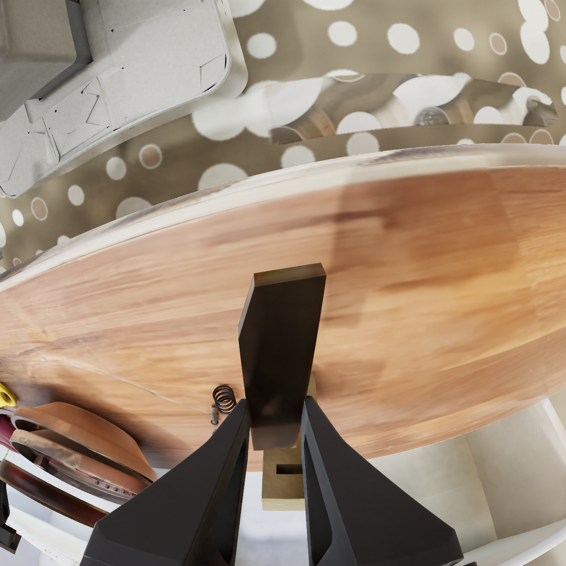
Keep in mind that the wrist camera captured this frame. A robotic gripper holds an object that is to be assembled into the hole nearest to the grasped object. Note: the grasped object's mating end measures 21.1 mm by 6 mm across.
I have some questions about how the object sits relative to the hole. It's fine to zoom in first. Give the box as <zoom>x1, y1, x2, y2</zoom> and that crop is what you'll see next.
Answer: <zoom>200, 350, 360, 510</zoom>
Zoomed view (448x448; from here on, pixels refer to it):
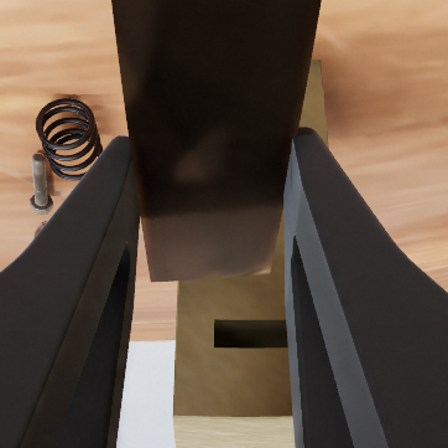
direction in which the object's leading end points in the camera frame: [-0.04, 0.83, 0.56]
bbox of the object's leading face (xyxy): [148, 244, 269, 283]
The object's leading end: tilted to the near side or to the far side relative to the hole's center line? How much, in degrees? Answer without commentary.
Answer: near side, 0.6°
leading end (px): (208, 264)
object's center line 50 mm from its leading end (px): (214, 108)
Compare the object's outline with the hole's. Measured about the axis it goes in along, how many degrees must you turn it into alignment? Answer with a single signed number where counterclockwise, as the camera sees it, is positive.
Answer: -6.8 degrees
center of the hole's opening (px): (266, 333)
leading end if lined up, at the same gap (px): (281, 276)
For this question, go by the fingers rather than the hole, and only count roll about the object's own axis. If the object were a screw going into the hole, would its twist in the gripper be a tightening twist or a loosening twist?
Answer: It would be a loosening twist of 7.5 degrees.
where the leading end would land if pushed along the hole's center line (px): (205, 324)
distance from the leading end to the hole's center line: 12.9 mm
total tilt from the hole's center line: 0.8°
